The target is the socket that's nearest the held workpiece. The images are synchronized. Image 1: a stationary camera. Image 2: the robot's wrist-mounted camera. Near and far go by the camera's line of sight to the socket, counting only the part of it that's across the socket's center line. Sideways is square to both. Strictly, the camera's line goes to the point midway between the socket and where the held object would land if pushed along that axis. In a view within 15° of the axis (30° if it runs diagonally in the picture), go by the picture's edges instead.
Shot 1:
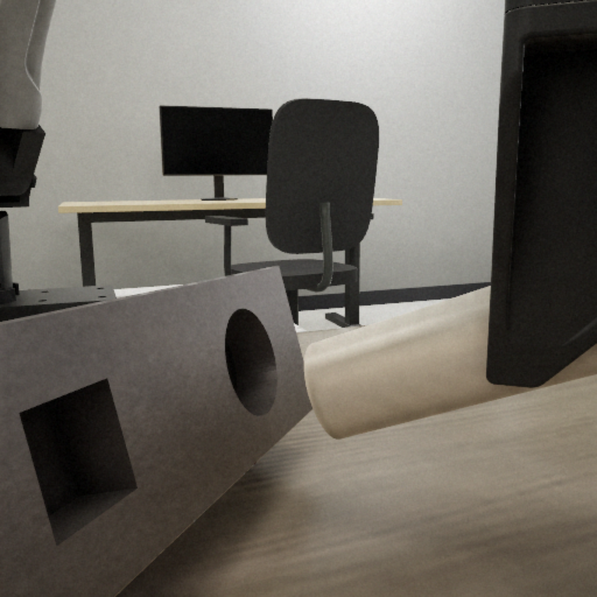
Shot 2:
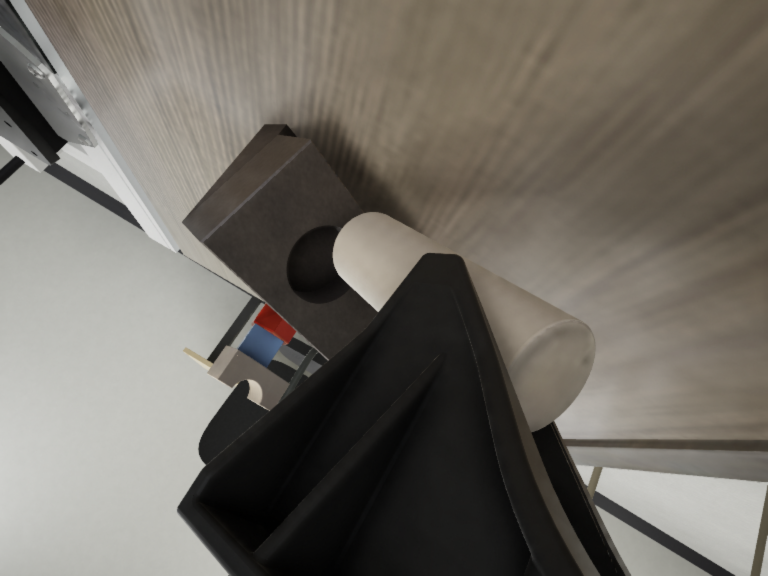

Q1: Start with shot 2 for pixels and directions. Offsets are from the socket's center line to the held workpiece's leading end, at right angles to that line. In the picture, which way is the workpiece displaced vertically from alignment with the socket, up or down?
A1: Up

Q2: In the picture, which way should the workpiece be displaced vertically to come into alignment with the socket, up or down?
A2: Down

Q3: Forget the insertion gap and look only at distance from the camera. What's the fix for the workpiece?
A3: Move it toward the camera.

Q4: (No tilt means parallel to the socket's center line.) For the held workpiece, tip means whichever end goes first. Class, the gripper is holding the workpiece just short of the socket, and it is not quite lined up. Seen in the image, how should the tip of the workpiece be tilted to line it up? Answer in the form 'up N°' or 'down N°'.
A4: down 5.4°
